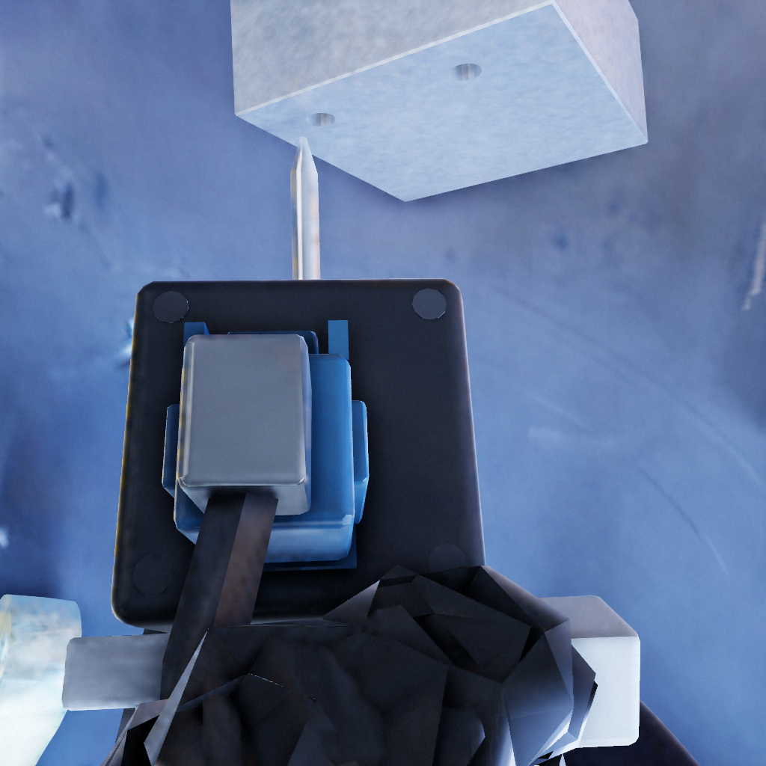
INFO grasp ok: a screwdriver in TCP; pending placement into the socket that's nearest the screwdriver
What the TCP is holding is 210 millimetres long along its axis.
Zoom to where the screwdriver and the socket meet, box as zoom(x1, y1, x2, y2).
zoom(220, 60, 410, 250)
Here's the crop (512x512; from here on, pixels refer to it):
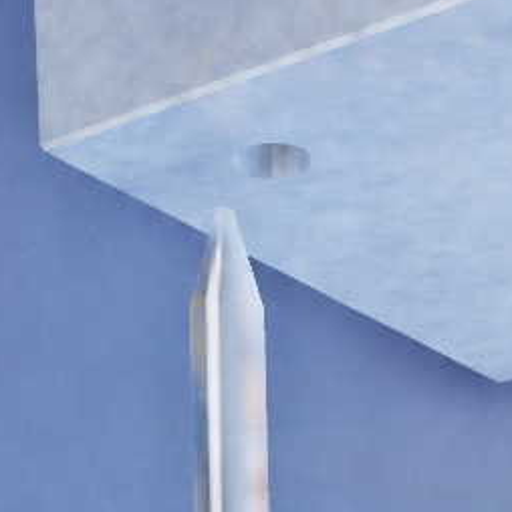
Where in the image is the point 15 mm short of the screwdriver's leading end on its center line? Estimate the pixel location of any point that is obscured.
(227, 393)
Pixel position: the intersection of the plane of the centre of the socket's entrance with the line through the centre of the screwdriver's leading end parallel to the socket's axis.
(221, 144)
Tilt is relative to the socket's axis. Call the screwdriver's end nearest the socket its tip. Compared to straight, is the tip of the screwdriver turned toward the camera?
Yes
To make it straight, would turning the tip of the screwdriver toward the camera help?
No
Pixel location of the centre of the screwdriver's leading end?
(224, 210)
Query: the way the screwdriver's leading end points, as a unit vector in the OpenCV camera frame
[-0.02, -1.00, 0.04]
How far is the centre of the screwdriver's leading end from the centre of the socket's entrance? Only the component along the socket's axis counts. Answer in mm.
6 mm
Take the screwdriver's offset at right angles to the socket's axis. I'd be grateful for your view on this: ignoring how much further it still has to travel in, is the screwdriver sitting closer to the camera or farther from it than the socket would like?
closer
